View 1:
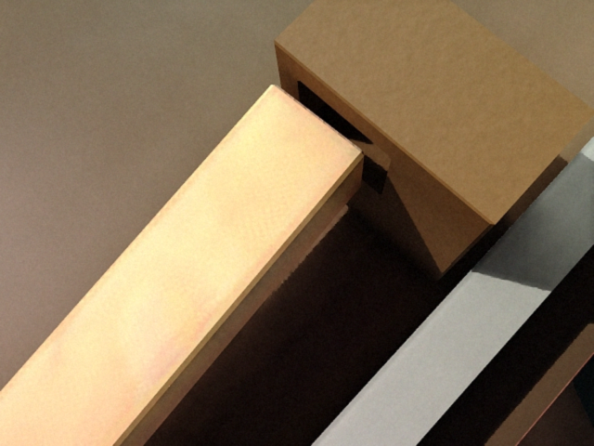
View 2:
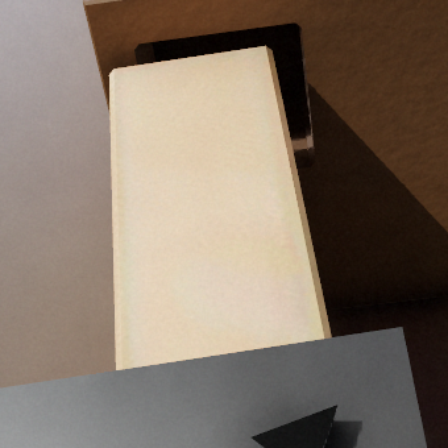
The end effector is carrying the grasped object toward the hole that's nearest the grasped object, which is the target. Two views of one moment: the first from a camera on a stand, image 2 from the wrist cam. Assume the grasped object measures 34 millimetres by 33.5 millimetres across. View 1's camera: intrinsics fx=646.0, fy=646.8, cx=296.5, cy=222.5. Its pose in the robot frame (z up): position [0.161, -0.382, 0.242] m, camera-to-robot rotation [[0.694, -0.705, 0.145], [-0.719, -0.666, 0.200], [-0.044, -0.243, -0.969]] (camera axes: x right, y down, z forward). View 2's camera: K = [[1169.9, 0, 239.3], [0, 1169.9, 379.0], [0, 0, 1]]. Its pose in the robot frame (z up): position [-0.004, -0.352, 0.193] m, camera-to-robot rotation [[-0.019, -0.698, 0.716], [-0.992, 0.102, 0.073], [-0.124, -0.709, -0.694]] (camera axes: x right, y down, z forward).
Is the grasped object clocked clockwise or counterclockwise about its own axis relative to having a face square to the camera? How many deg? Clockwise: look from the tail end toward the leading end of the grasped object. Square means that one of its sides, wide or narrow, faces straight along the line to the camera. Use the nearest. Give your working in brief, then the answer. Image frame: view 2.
Across its leading end, its midline runs from [123, 137] to [278, 113]
Square to the camera, that would run from [123, 134] to [279, 116]
So it's rolled about 2° counterclockwise
Answer: counterclockwise, 2 deg
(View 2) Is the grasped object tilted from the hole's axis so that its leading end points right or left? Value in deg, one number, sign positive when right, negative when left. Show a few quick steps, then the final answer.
Leading end at [201, 125]
50 mm back along its center line: [219, 280]
If it were straight, that would be at [202, 273]
The difference has a component of 16.4 px right
At about 5.46 px/mm, that's 16.4 / 5.46 = 3.0 mm
Its tail end leans asin(3.0 / 50) = 3° that way, so its leading end points left
Answer: -3
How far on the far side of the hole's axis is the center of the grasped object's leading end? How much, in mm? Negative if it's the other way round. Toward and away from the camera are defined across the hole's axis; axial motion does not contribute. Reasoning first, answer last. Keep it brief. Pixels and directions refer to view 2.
View 2: leading end at [201, 125], hole at [228, 108]
View 1: leading end at [320, 136], hole at [342, 141]
Let g be the gap along the axis, d the offset away from view 2's camera, and s the offset to the right in view 2
s ≈ -5.9 mm
In view 2 it looks 3.3 mm out along the axis: 0.52 g + 0.86 d + 0.02 s = 3.3
In view 1 it looks 3.6 mm out along the axis: 0.96 g + 0.28 d - 0.03 s = 3.6
Solving: g = 2.9 mm, d = 2.2 mm
Answer: 2.2
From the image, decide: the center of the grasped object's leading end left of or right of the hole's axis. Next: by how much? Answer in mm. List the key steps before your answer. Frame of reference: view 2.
Leading end at [201, 125], hole at [228, 108]
Gap along the axis ≈ 2.8 mm
Pushed straight in, it lands at [201, 118]
Its miss has a component of 27.7 px left
Scale that way ≈ 4.66 px/mm
Offset = 27.7 / 4.66 = 5.9 mm
Answer: left, 5.9 mm
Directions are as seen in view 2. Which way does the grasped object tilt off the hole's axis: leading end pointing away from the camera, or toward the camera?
toward
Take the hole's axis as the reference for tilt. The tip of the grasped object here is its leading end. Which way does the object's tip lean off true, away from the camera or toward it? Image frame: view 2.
Toward
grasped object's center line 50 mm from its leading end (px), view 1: [211, 263]
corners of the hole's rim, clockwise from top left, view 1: [297, 78], [391, 158], [381, 196], [302, 127]
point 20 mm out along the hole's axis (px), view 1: [295, 188]
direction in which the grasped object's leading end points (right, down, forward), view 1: [0.64, -0.76, 0.12]
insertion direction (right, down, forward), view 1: [0.69, -0.71, 0.15]
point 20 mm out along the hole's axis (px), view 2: [230, 160]
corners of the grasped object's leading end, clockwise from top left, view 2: [107, 67], [271, 42], [285, 178], [137, 200]
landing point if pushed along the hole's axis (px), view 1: [326, 130]
